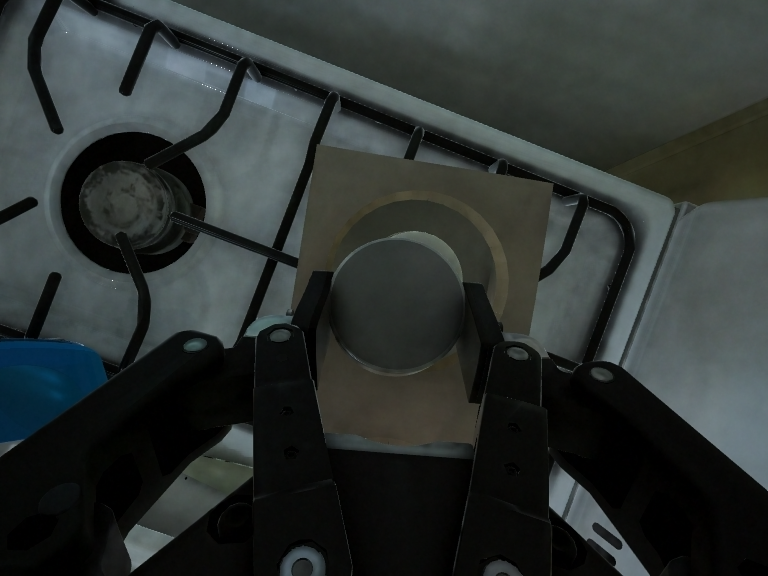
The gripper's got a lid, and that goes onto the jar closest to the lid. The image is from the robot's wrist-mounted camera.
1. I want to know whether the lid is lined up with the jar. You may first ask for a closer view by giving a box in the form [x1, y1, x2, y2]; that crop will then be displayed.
[280, 220, 510, 450]
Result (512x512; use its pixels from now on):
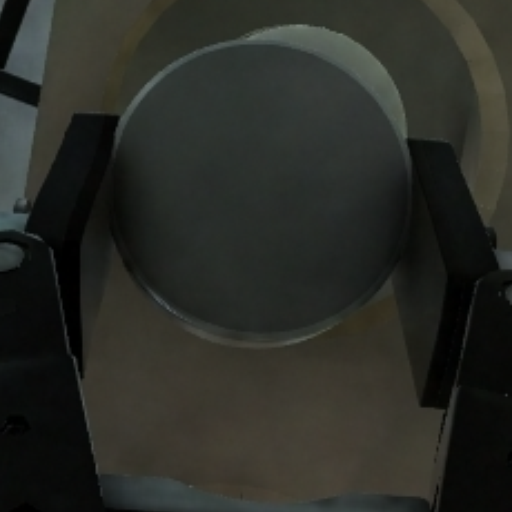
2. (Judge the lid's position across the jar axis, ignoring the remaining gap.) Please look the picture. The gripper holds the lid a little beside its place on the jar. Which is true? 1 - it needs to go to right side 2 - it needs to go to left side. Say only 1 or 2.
1
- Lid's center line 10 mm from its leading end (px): (259, 187)
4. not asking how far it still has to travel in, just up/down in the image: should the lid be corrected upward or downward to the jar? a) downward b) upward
b
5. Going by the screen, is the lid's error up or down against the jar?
The error is down on the screen.
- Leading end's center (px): (254, 202)
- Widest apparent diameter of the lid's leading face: 287 px
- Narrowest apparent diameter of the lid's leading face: 278 px
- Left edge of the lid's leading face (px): (110, 202)
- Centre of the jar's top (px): (299, 134)
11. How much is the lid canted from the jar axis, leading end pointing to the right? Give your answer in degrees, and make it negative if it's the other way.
0
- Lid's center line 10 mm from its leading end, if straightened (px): (259, 207)
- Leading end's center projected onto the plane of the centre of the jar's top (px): (245, 193)
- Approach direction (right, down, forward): [-0.05, -0.02, 1.00]
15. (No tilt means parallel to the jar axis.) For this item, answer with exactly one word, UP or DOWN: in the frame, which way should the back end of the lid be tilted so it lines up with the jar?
DOWN
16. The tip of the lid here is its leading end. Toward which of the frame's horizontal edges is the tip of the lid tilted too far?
Toward the bottom edge
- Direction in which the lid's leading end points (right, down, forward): [-0.05, 0.27, 0.96]
